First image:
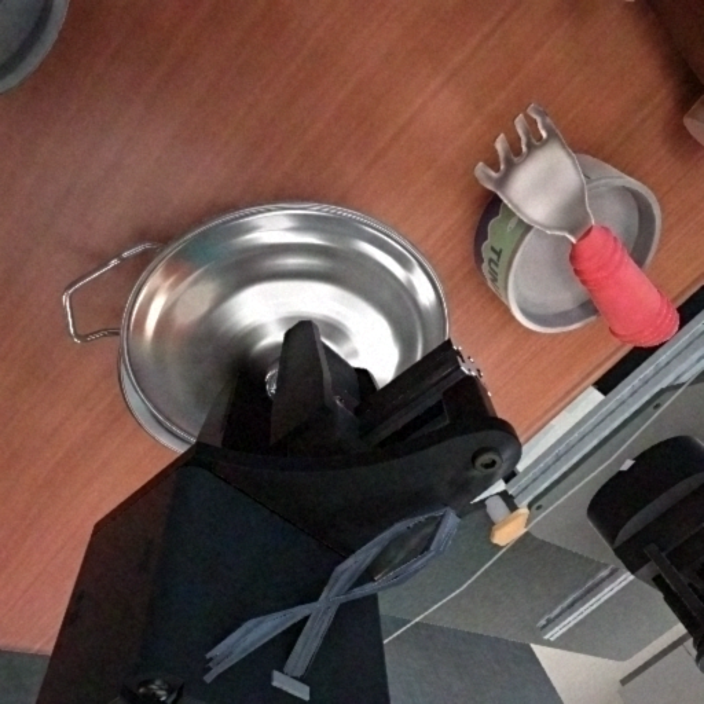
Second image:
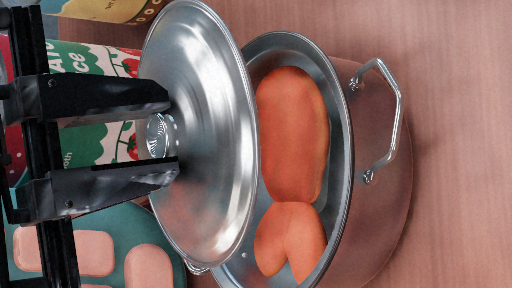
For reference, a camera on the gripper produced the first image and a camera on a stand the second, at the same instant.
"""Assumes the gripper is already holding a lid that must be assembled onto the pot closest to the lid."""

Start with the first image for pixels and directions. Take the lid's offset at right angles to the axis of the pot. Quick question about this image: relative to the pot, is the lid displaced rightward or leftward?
It's displaced rightward.
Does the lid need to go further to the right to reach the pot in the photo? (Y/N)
N
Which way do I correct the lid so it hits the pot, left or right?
left
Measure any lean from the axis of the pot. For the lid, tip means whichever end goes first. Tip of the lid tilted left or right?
Right
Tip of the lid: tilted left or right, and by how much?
Right by 11°
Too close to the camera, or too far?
Too close.
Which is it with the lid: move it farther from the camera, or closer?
Move it farther from the camera, 19.1 mm.
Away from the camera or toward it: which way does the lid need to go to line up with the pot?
away
